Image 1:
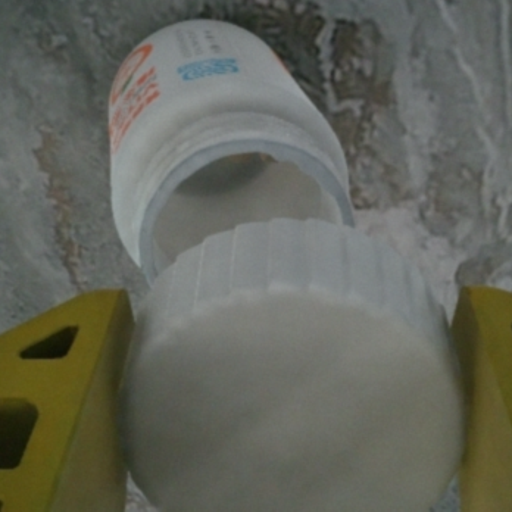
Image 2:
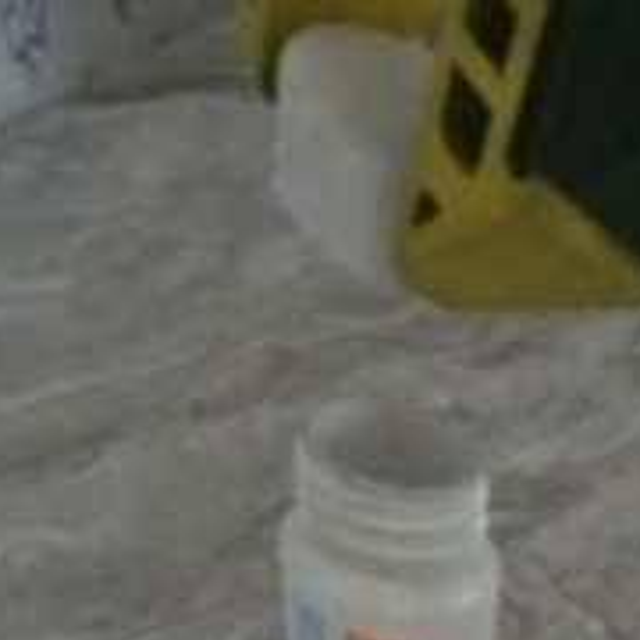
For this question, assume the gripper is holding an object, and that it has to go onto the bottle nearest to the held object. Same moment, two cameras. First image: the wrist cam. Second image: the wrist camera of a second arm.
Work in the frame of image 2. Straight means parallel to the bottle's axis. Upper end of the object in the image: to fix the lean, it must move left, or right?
left

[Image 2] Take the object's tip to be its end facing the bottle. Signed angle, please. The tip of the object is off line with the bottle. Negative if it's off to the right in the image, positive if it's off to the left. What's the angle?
9°

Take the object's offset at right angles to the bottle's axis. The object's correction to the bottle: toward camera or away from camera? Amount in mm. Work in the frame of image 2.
Toward camera, 0.7 mm.

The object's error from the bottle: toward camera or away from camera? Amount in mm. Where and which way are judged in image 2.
Away from camera, 0.7 mm.

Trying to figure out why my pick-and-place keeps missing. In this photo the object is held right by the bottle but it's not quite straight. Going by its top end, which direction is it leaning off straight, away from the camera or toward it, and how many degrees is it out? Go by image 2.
Toward the camera, 7°

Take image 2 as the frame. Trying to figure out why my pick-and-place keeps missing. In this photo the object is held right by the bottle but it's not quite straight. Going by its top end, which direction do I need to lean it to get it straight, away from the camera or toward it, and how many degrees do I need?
Away from the camera, 7°
